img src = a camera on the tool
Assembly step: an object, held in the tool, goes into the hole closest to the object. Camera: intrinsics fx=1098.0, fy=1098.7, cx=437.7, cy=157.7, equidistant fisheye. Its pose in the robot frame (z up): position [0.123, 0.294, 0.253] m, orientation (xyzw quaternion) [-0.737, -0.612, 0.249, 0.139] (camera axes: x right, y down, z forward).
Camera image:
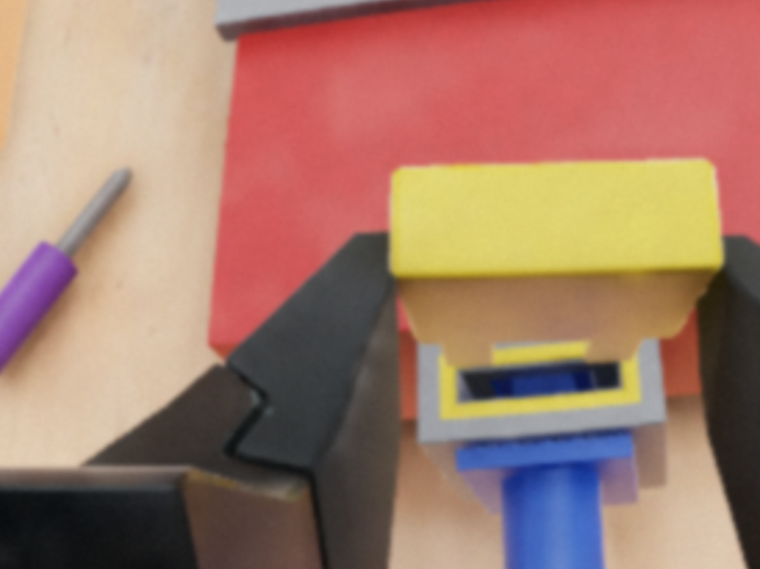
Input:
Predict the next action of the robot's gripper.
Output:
Tilt the object's top 5° left and 11° farther from the camera, pivoting on its lower end. Shift the object 1.1 mm left and 7.9 mm farther from the camera. Then guide it straight in.
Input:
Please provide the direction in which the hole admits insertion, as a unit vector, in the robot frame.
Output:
[0.00, 0.00, -1.00]
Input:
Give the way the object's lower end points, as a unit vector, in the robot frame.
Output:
[-0.18, -0.11, -0.98]
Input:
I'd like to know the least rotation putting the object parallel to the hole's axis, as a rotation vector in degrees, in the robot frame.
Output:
[7, -10, 0]
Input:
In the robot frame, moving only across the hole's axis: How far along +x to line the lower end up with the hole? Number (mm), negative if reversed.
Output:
-7.7
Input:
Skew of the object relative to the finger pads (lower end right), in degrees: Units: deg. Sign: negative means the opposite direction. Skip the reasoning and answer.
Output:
1
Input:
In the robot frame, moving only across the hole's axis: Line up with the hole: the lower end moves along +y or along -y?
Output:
-y
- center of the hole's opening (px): (538, 378)
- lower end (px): (538, 355)
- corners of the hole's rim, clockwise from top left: (455, 367), (620, 352), (623, 388), (456, 403)
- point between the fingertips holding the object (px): (548, 282)
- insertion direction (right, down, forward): [0.20, 0.51, 0.84]
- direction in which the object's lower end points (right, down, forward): [0.06, 0.38, 0.92]
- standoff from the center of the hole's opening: 29.7 mm
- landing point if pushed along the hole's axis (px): (558, 417)
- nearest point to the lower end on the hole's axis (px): (514, 310)
